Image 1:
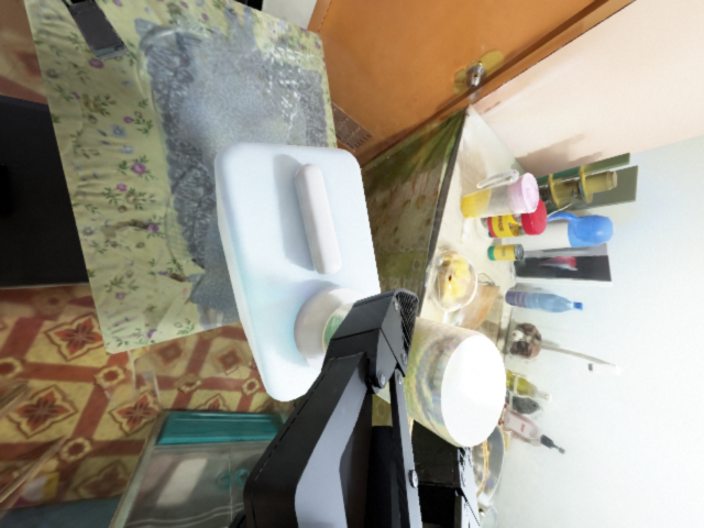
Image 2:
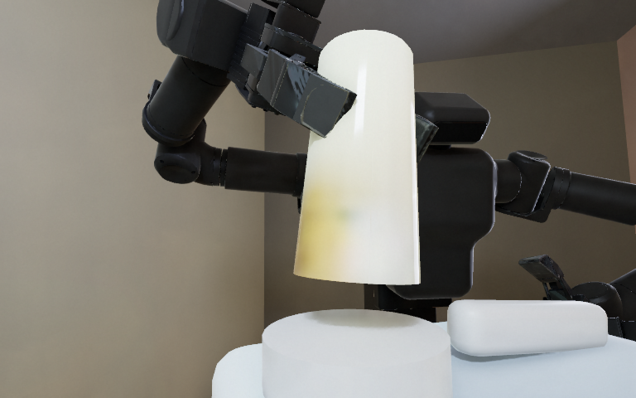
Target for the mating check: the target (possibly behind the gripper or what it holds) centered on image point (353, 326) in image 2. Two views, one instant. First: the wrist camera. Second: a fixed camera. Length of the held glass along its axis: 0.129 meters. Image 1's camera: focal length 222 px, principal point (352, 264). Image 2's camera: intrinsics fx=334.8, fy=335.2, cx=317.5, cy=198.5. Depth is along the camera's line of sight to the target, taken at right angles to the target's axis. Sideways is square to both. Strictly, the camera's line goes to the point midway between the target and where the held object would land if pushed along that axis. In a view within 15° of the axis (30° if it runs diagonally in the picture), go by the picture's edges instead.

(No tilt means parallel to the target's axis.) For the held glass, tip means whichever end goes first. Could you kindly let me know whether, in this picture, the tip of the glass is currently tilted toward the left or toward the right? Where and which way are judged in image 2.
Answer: The tip is tilted toward the left.

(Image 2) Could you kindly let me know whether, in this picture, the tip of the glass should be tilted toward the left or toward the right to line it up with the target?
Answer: The tip should be tilted toward the right.

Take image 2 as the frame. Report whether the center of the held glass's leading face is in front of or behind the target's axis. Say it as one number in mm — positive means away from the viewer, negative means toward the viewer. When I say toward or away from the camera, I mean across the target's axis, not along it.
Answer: 1.9

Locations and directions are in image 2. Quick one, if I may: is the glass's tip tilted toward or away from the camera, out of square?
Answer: Toward

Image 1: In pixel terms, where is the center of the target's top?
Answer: (343, 331)

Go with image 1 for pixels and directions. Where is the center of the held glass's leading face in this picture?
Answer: (354, 336)

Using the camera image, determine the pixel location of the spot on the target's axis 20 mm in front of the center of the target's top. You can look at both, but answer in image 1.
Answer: (352, 336)

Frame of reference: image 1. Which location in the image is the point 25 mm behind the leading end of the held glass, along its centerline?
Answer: (367, 341)

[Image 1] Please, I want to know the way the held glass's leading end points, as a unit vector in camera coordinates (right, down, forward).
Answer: [-0.47, 0.08, 0.88]

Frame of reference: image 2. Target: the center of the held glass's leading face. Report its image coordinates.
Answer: (355, 277)

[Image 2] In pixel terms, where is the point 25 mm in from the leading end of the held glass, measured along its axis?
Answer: (357, 231)

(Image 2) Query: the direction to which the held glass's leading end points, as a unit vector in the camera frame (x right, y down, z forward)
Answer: [-0.06, 0.99, -0.15]

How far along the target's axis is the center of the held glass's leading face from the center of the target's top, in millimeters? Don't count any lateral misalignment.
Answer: 25.7 mm

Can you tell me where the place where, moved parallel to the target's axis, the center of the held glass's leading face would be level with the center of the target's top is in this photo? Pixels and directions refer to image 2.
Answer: (356, 325)

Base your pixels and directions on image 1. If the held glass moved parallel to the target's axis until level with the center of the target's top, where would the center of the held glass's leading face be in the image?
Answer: (342, 329)

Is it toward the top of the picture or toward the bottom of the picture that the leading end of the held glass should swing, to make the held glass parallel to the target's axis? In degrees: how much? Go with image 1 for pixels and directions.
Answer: 2° up
